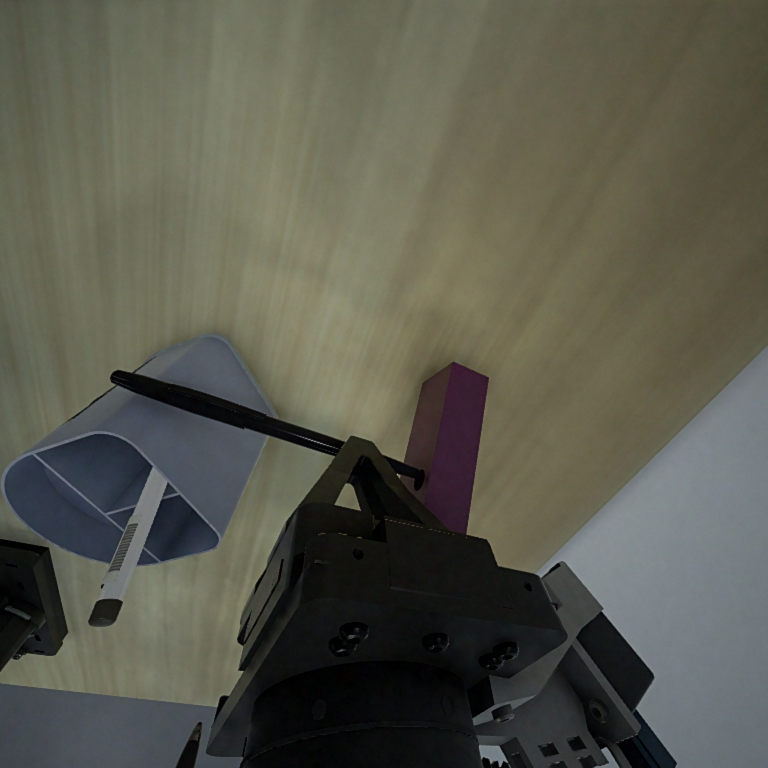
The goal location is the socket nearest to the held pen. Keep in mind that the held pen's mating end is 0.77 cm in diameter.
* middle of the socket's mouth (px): (419, 480)
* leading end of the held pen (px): (419, 474)
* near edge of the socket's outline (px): (423, 481)
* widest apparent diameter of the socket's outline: 22 px
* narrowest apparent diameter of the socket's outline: 9 px
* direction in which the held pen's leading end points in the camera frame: [0.91, 0.35, 0.23]
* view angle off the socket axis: 66°
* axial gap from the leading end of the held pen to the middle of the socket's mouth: 1.5 mm
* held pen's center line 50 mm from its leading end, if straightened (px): (332, 444)
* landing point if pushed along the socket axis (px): (421, 475)
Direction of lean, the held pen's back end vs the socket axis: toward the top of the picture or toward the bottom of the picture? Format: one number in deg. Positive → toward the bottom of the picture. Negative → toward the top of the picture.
1
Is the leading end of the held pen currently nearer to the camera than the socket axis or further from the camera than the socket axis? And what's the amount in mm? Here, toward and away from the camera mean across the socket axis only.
nearer, 1.5 mm
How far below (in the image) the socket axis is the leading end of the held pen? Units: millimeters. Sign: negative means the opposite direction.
-2.8
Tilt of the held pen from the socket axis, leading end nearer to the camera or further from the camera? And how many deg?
0°
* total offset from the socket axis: 3.2 mm
